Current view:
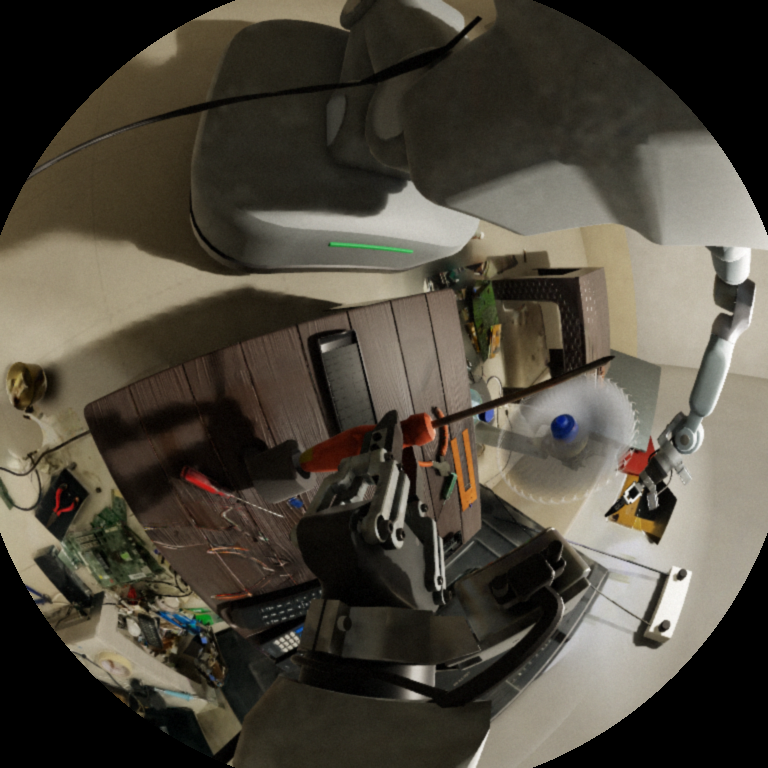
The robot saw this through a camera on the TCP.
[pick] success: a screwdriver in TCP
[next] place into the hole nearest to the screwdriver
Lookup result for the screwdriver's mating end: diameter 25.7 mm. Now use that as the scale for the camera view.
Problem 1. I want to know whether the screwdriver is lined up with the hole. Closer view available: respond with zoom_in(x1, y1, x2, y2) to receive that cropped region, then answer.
zoom_in(270, 410, 380, 520)
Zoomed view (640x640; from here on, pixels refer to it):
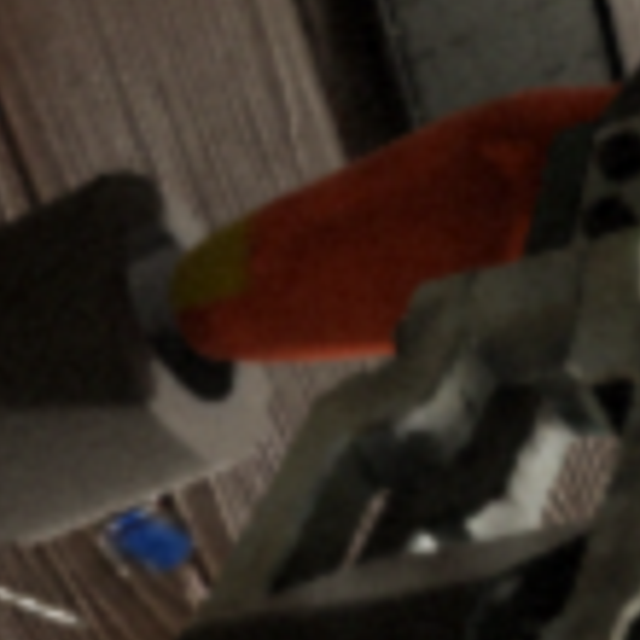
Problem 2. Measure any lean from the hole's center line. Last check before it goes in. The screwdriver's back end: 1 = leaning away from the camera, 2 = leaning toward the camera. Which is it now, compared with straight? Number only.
2
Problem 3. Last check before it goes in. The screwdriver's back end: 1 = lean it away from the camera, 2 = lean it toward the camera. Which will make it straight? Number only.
1
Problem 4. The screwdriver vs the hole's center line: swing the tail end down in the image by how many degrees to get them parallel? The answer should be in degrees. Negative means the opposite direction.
-7.2
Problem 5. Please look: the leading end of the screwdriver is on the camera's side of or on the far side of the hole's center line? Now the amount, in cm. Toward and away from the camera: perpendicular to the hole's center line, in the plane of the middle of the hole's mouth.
camera's side, 0.17 cm
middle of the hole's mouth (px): x=182, y=313
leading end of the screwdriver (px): x=193, y=307
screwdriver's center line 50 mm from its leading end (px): x=498, y=222
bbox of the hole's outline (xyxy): [126, 225, 235, 403]
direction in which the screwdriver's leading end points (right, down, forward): [-0.90, 0.34, 0.27]
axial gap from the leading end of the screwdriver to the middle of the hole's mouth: 0.27 cm
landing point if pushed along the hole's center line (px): x=177, y=314
